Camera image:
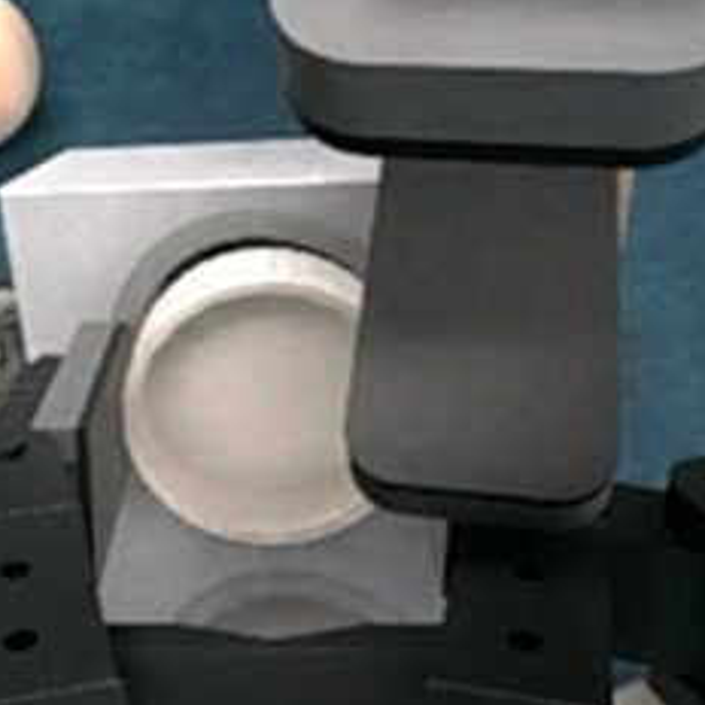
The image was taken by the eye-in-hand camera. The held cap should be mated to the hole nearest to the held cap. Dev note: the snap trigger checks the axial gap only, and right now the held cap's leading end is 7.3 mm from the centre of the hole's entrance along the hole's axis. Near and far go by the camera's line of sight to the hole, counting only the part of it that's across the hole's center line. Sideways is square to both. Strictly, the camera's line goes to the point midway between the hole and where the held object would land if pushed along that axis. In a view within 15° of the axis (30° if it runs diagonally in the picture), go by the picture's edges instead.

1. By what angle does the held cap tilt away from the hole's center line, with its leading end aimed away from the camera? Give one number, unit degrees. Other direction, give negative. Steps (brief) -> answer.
Leading end at (270, 372)
10 mm back along its center line: (269, 401)
If it were straight, that would be at (254, 400)
The difference has a component of 6.1 px closer to the camera
At about 6.16 px/mm, that's 6.1 / 6.16 = 1.0 mm
Its tail end leans asin(1.0 / 10) = 6° that way, so its leading end points farther from the camera
Answer: 6
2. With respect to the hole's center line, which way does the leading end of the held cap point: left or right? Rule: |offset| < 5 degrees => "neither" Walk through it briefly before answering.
Leading end at (270, 372)
10 mm back along its center line: (269, 401)
If it were straight, that would be at (254, 400)
The difference has a component of 13.0 px right
At about 7.0 px/mm, that's 13.0 / 7.0 = 1.9 mm
Its tail end leans asin(1.9 / 10) = 11° that way, so its leading end points left
Answer: left
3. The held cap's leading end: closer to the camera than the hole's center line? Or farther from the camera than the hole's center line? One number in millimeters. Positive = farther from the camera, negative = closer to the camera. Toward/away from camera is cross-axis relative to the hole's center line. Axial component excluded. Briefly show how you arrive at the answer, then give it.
Leading end at (270, 372), hole at (267, 371)
Gap along the axis ≈ 7.3 mm
Pushed straight in, it lands at (280, 353)
Its miss has a component of 21.9 px closer to the camera
Scale that way ≈ 5.65 px/mm
Offset = 21.9 / 5.65 = 3.9 mm
Answer: -3.9
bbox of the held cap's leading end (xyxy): [136, 245, 404, 488]
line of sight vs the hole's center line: 28 degrees
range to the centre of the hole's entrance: 17.5 cm
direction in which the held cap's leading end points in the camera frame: [0.01, -0.32, 0.95]
